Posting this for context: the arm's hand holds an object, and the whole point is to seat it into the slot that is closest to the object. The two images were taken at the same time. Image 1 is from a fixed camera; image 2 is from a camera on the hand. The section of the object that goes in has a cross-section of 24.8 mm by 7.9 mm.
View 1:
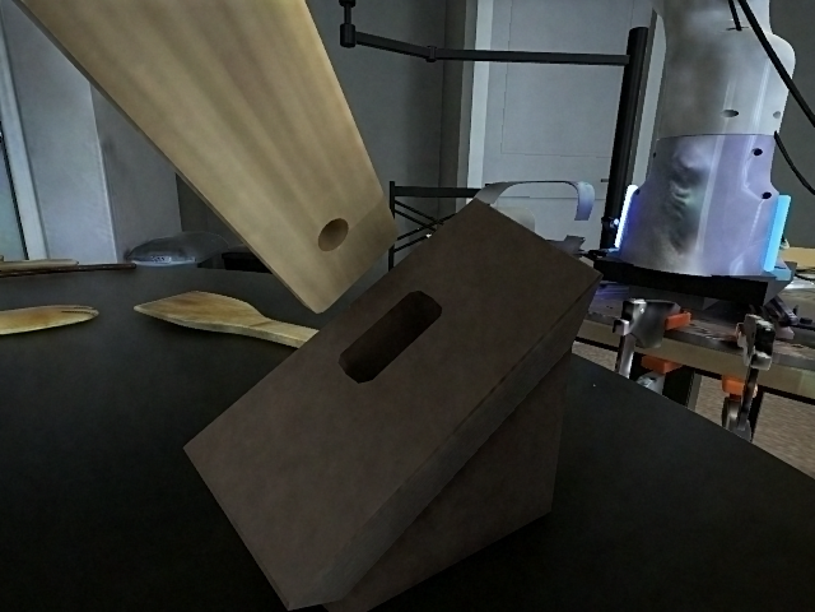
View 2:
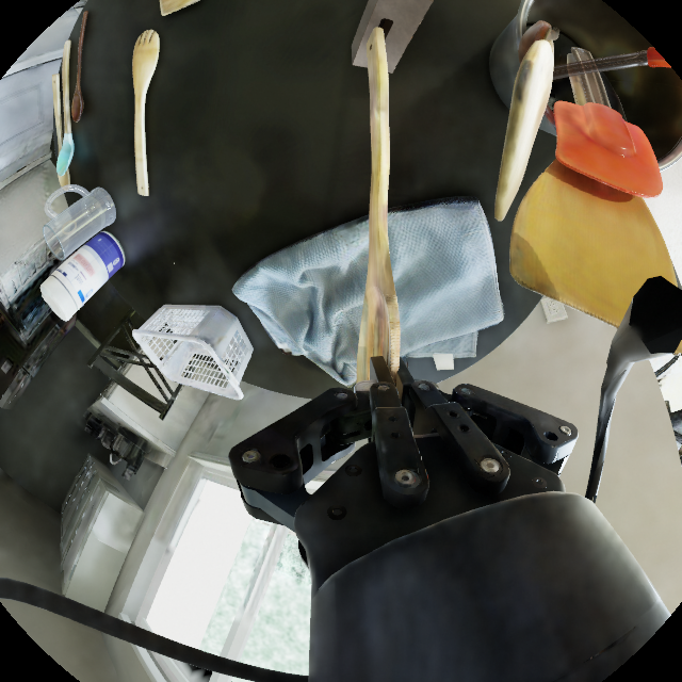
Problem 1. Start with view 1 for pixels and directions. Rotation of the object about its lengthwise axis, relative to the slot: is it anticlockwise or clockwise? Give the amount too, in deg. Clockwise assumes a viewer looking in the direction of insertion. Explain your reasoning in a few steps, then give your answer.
Across its leading end, its midline runs from (314, 309) to (393, 231)
Matched to the slot, that would run from (314, 309) to (393, 230)
So it's rolled about 0°
Final answer: 0°
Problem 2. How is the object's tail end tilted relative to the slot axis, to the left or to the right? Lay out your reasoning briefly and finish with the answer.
Leading end at (354, 269)
50 mm back along its center line: (197, 48)
If it were straight, that would be at (252, 4)
The difference has a component of 64.6 px to the left
At about 9.33 px/mm, that's 64.6 / 9.33 = 6.9 mm
Its tail end leans asin(6.9 / 50) = 8° that way, so its leading end points to the right
Final answer: left
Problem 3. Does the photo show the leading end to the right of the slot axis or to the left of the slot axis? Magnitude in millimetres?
left, 2.6 mm
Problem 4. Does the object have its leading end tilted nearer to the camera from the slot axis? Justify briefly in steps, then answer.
If it were straight, the object would be seen about 39° from end-on
It's seen about 35° from end-on
Its tail end leans 39 - 35 = 4° nearer to the camera, so its leading end points further from the camera
Final answer: no
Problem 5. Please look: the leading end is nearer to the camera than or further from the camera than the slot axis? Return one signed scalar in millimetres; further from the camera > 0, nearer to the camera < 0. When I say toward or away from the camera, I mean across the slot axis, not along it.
8.4
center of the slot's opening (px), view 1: (391, 334)
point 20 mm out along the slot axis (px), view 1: (374, 286)
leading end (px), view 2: (374, 35)
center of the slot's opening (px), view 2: (383, 30)
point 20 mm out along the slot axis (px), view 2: (385, 41)
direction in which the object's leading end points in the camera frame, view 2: [0.02, -0.99, -0.16]
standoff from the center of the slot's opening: 16.4 mm
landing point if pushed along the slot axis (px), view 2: (373, 27)
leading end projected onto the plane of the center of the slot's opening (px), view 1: (370, 309)
